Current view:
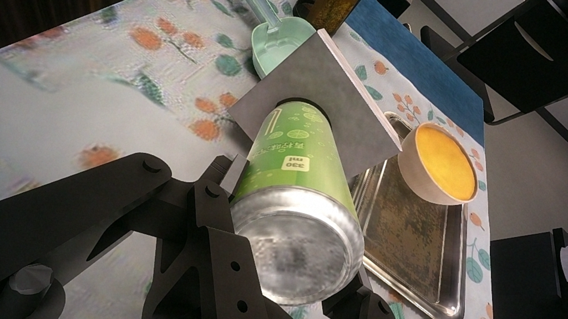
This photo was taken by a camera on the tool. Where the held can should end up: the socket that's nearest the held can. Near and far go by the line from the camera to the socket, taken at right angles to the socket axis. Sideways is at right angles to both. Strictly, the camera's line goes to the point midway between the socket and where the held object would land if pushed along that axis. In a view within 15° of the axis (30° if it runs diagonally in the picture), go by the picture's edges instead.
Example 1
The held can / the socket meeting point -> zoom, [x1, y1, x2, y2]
[110, 0, 420, 310]
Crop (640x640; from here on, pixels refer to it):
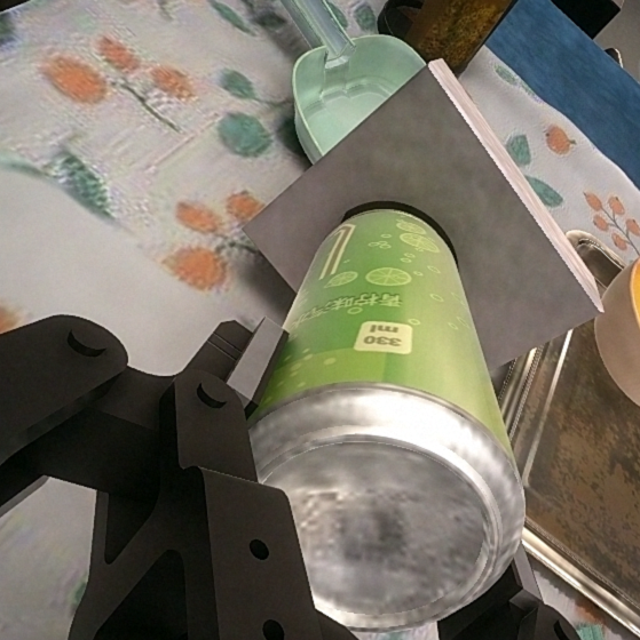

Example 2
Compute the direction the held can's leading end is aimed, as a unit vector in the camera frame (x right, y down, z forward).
[0.06, -0.41, 0.91]

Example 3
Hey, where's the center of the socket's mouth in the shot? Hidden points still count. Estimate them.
(386, 271)

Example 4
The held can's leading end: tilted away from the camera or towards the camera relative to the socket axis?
away

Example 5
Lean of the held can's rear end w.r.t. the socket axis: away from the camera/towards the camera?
towards

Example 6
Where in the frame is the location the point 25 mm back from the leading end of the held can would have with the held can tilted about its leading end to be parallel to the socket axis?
(369, 300)

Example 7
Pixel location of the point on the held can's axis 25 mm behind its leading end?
(382, 297)

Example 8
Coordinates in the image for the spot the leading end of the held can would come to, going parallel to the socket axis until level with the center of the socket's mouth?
(386, 270)

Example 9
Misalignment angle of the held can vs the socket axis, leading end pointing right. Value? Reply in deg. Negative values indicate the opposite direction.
-7.9

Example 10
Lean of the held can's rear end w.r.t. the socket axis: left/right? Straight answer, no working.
right

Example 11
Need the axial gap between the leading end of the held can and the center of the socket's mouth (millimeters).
6
